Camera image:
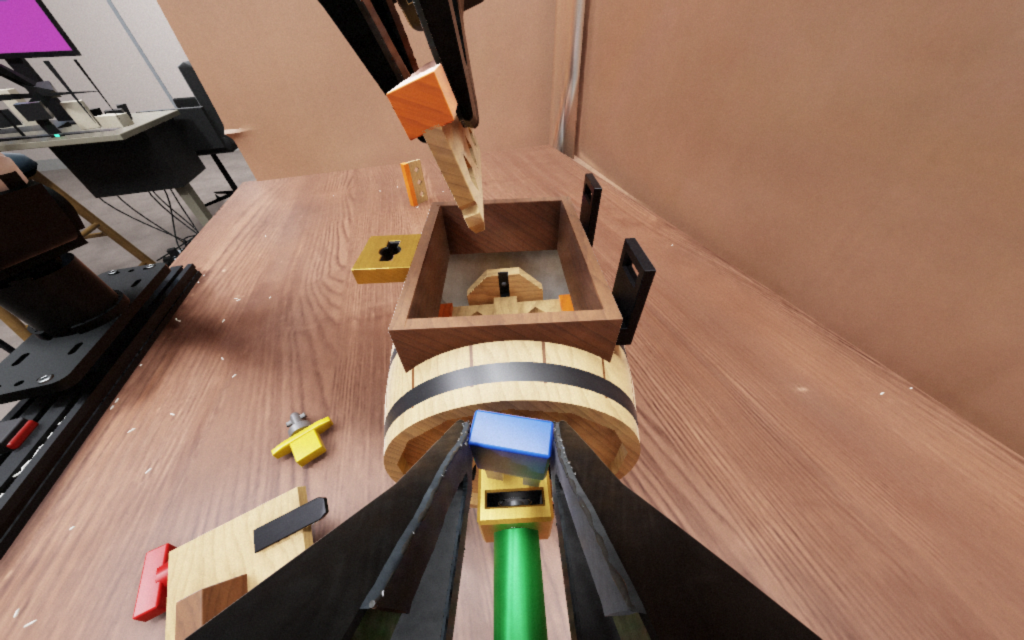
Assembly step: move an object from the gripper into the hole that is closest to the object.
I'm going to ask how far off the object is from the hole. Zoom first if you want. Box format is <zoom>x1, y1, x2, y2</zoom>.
<zoom>420, 350, 620, 550</zoom>
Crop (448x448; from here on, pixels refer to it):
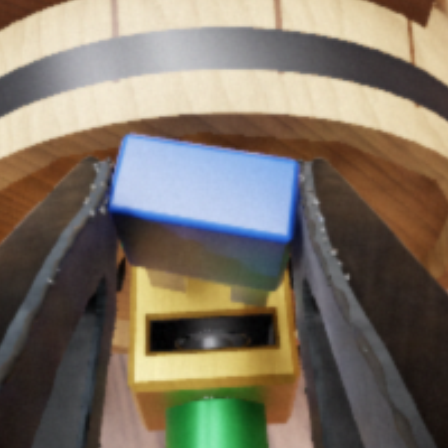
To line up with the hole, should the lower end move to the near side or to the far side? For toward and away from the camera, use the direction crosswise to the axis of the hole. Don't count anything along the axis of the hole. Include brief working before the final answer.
Lower end at [210, 288], hole at [211, 331]
Gap along the axis ≈ 1.5 mm
Pushed straight in, it lands at [210, 291]
Its miss has a component of 39.1 px to the far side
Scale that way ≈ 6.28 px/mm
Offset = 39.1 / 6.28 = 6.2 mm
So: Near side
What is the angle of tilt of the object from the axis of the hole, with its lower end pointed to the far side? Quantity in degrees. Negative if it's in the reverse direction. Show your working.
Lower end at [210, 288]
50 mm back along its center line: [204, 186]
If it were straight, that would be at [201, 134]
The difference has a component of 49.6 px to the near side
At about 7.58 px/mm, that's 49.6 / 7.58 = 6.5 mm
Its top leans asin(6.5 / 50) = 7° that way, so its lower end points to the far side
So: 7
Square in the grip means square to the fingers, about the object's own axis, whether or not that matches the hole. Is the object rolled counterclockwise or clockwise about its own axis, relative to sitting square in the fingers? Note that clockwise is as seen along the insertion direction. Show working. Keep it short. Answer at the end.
Across its lower end, its midline runs from [156, 278] to [264, 298]
Square in the fingers, that would run from [155, 288] to [265, 288]
So it's rolled about 9° clockwise
So: Clockwise
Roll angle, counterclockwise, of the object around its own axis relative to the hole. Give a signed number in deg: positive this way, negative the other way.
-12
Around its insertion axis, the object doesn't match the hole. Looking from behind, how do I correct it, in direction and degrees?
Counter-clockwise by 12°
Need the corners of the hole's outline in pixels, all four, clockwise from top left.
[148, 317], [273, 310], [277, 345], [148, 352]
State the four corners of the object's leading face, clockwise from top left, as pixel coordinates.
[158, 269], [265, 289], [263, 308], [154, 288]
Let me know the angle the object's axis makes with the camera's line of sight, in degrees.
13°
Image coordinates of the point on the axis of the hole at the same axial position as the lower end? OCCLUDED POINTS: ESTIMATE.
[211, 327]
